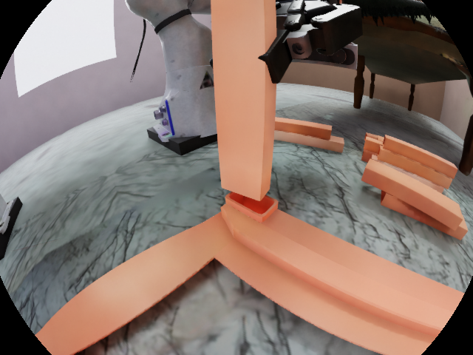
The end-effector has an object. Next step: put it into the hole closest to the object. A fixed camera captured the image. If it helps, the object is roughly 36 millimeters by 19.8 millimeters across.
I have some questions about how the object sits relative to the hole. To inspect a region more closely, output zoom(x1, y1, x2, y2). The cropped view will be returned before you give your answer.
zoom(130, 50, 370, 290)
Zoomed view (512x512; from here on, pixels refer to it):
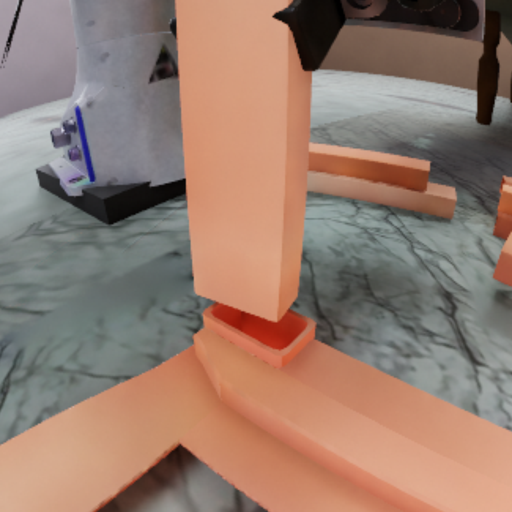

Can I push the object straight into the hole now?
No. Swing the object's rear end 2 degrees left, pivoting on its bottom. Twist it 11 degrees clockwise, as seen from its rear end. Move the object 0.44 cm right and 0.39 cm to the near side. Then push it straight in.

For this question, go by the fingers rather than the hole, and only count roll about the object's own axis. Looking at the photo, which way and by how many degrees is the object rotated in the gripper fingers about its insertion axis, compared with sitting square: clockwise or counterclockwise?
counterclockwise, 8°

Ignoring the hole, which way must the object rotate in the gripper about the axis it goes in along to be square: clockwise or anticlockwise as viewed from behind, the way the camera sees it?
clockwise

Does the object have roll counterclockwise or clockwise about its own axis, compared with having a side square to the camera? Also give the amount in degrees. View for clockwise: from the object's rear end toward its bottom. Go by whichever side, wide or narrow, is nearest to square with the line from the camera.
clockwise, 29 degrees
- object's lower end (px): x=246, y=293
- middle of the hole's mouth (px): x=258, y=318
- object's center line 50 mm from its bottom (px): x=246, y=166
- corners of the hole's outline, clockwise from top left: x=206, y=312, x=239, y=289, x=312, y=323, x=281, y=353
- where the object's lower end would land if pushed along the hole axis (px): x=247, y=312
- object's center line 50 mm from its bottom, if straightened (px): x=240, y=166
